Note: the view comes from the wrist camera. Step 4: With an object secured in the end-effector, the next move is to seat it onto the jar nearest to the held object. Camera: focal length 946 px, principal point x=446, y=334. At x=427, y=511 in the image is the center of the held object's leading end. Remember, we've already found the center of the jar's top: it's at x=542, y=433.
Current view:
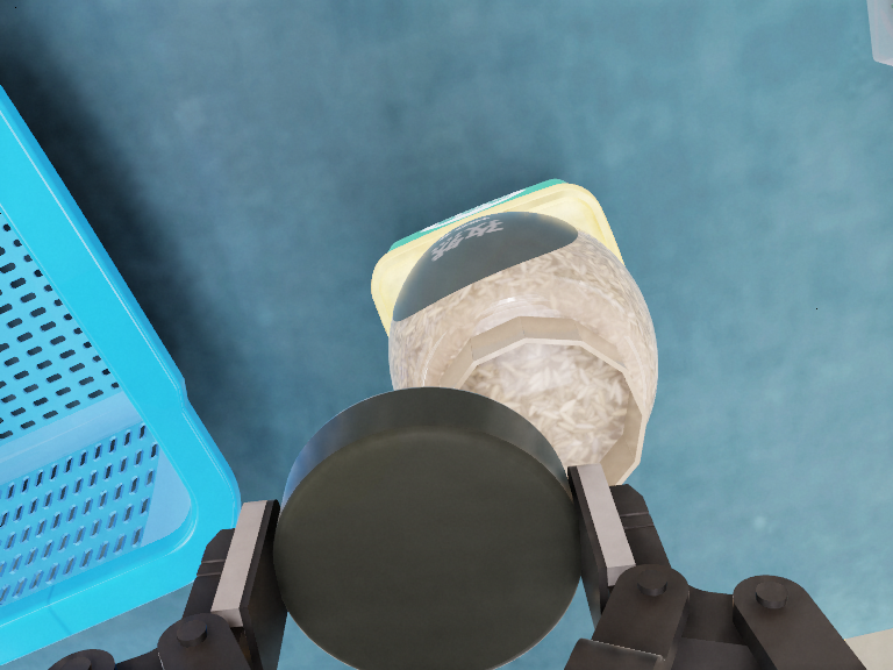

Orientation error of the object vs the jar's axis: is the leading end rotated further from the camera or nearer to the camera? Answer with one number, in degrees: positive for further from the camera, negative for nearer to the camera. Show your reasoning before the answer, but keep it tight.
If it were straight, the object would be seen about 33° from end-on
It's seen about 34° from end-on
Its rear end leans 34 - 33 = 1° further from the camera, so its leading end points nearer to the camera
Answer: -1

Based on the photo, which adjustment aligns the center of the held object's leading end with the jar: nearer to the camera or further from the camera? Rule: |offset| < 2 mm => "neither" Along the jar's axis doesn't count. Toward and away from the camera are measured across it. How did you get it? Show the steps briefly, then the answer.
Leading end at x=427, y=511, jar at x=542, y=433
Gap along the axis ≈ 44.2 mm
Pushed straight on, it lands at x=425, y=418
Its miss has a component of 32.1 px nearer to the camera
Scale that way ≈ 3.34 px/mm
Offset = 32.1 / 3.34 = 9.6 mm
Answer: Further

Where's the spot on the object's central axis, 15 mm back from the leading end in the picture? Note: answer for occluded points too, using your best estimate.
x=428, y=552

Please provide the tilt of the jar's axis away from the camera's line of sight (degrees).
29 degrees

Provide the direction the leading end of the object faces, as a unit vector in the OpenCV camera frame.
[-0.03, -0.40, 0.91]

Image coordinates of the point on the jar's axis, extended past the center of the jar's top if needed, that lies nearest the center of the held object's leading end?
x=567, y=528
